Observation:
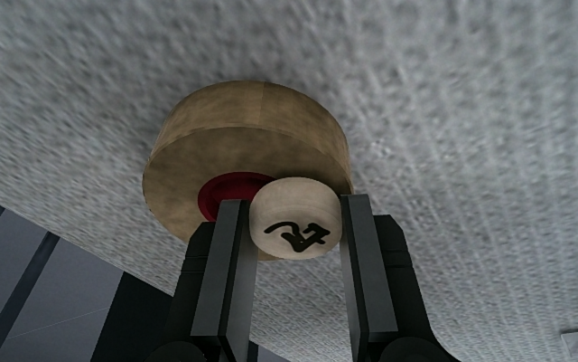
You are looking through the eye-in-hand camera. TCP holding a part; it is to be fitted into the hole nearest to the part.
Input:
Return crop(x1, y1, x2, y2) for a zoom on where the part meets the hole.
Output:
crop(140, 0, 480, 340)
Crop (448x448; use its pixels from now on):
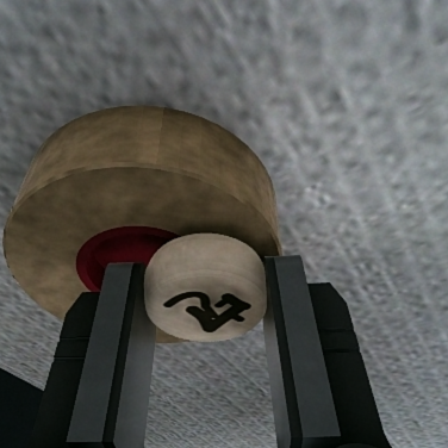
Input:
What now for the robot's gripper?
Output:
Shift the part 0.0133 m to the left and 0.0090 m away from the viewer. Then slide it straight in.
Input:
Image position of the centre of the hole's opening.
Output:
(143,273)
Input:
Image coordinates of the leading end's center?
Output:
(205,268)
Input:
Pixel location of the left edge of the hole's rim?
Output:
(85,268)
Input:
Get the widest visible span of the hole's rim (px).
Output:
116 px
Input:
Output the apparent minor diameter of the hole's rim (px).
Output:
72 px
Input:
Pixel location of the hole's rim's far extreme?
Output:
(143,306)
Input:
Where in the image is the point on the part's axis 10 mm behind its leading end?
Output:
(205,308)
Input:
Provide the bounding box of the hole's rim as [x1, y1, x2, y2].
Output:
[85, 233, 201, 306]
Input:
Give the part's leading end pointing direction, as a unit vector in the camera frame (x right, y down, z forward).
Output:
[0.02, -0.74, 0.67]
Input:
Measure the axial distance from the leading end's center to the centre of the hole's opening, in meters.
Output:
0.0045 m
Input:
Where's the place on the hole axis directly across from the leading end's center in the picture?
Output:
(141,288)
